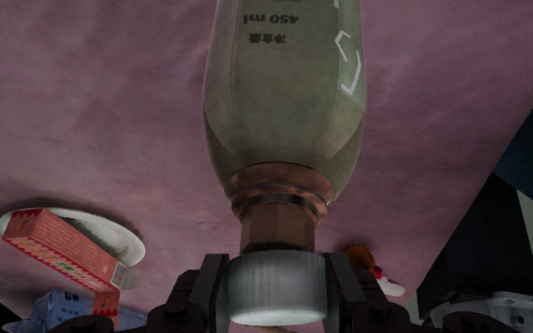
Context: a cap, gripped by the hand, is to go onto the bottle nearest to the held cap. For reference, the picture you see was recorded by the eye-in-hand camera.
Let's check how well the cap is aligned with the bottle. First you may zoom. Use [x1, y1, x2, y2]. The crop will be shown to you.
[180, 153, 360, 333]
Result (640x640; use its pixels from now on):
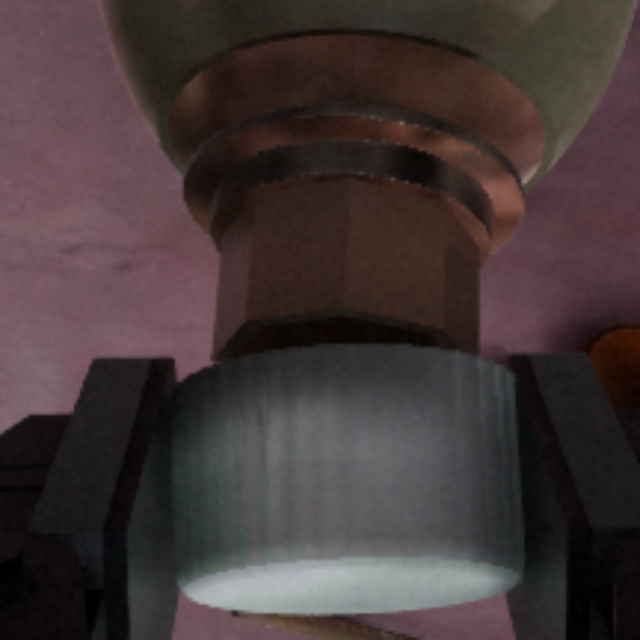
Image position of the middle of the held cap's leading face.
(344, 389)
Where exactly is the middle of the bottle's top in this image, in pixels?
(345, 367)
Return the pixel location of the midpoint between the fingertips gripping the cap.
(341, 494)
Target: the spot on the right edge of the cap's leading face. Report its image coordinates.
(516, 384)
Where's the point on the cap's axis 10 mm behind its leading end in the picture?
(348, 511)
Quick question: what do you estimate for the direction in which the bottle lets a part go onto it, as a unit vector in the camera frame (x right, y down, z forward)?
[0.06, -0.83, 0.56]
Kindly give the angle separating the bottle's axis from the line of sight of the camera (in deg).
66
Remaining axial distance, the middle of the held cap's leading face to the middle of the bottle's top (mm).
5.1 mm
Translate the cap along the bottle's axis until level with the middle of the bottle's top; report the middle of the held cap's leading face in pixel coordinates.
(346, 333)
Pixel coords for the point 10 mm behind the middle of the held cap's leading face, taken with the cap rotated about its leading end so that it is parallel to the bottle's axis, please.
(338, 505)
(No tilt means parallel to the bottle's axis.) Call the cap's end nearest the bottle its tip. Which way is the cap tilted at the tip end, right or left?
Left
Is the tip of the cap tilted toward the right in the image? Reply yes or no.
no
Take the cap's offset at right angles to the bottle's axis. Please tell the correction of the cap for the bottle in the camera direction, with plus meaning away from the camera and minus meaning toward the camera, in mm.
+7.0 mm
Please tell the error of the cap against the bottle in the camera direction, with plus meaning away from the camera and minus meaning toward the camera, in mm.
-7.0 mm
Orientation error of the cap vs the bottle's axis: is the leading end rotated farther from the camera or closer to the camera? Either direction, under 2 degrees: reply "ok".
Closer
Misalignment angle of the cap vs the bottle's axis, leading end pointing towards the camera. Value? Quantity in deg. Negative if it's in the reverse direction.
9
